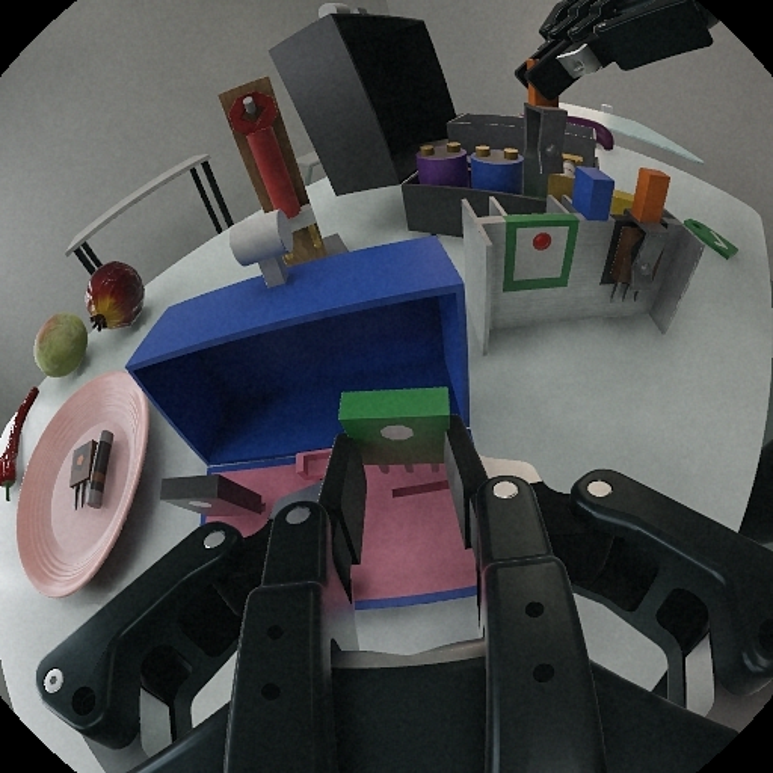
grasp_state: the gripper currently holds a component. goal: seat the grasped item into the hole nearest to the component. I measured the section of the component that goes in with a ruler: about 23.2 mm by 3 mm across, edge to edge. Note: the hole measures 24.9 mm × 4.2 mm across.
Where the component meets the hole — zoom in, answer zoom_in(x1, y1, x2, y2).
zoom_in(340, 380, 500, 540)
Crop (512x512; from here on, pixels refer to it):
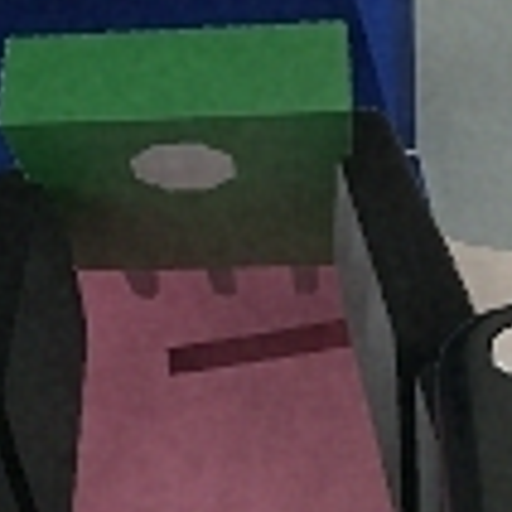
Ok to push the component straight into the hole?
Not yet. Roll the component 8° counterclockwise, as seen from its top. Move the component 2.3 mm right and 5.8 mm closer to the camera. Then push it straight in.
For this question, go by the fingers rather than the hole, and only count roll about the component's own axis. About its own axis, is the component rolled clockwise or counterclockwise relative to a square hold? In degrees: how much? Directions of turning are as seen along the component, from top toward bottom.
7° clockwise
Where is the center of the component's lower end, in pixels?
(228, 294)
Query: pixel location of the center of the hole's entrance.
(261, 347)
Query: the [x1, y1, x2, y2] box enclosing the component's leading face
[143, 284, 313, 302]
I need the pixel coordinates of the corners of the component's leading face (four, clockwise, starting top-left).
(144, 288), (313, 284), (313, 298), (143, 302)
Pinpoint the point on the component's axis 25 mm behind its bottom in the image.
(207, 214)
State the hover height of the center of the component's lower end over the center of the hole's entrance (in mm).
6.8
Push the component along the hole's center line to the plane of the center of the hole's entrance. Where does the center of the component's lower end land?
(233, 312)
